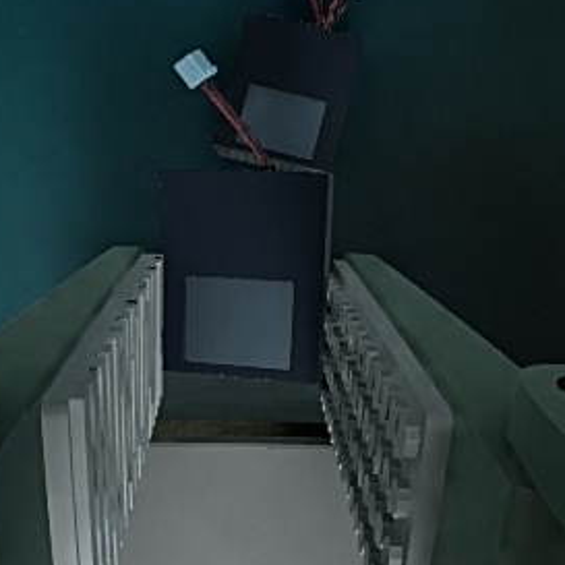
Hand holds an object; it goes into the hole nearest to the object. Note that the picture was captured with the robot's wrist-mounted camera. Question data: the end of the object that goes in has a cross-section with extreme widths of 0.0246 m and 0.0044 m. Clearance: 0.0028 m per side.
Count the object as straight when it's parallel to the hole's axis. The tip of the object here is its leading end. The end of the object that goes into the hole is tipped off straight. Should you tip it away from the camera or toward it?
toward

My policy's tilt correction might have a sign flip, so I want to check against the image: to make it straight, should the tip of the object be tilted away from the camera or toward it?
The tip should be tilted toward the camera.

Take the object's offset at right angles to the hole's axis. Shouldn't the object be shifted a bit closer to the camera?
No

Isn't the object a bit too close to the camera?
Yes
